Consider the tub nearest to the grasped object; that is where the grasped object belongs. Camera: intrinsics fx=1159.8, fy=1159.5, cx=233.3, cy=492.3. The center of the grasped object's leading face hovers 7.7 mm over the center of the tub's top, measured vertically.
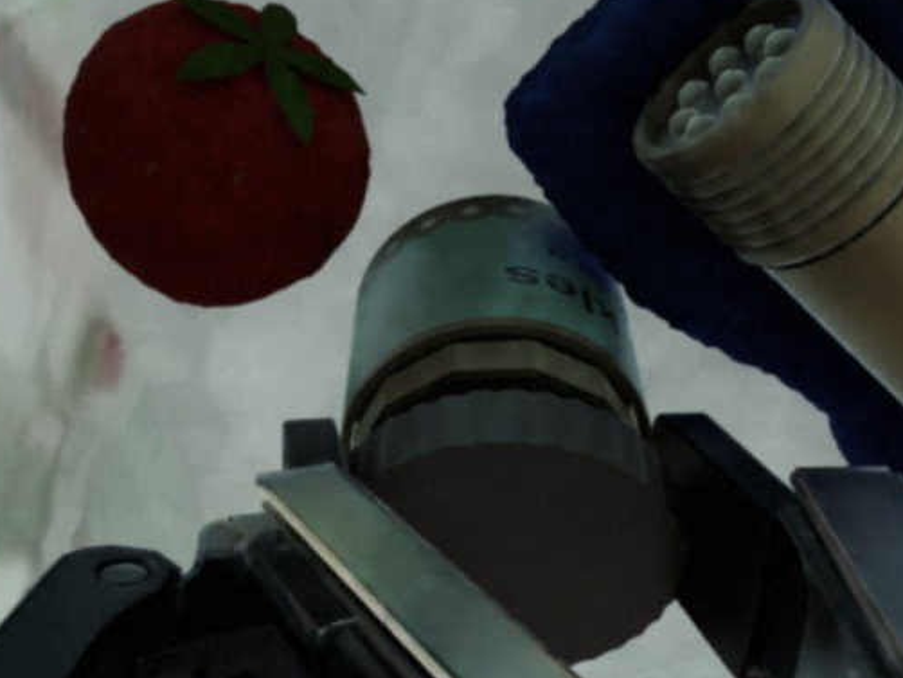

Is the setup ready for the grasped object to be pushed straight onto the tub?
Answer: Not yet. Swing the grasped object's rear end 5.7° toward the viewer, pivoting on its leading end. Then push it straight on.

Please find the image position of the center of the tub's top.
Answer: [493, 487]

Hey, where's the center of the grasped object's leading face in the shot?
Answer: [496, 518]

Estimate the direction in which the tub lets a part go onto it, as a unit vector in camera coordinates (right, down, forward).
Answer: [0.14, -0.64, 0.76]

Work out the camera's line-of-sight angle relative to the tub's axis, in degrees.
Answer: 39.5°

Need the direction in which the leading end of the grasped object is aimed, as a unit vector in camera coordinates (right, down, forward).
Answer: [0.13, -0.71, 0.69]

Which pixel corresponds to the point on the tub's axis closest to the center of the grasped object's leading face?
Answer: [494, 521]

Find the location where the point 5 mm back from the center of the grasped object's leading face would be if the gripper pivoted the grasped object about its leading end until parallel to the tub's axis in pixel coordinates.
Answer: [497, 542]

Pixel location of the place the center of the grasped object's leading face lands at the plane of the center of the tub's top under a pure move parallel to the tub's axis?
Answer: [495, 484]
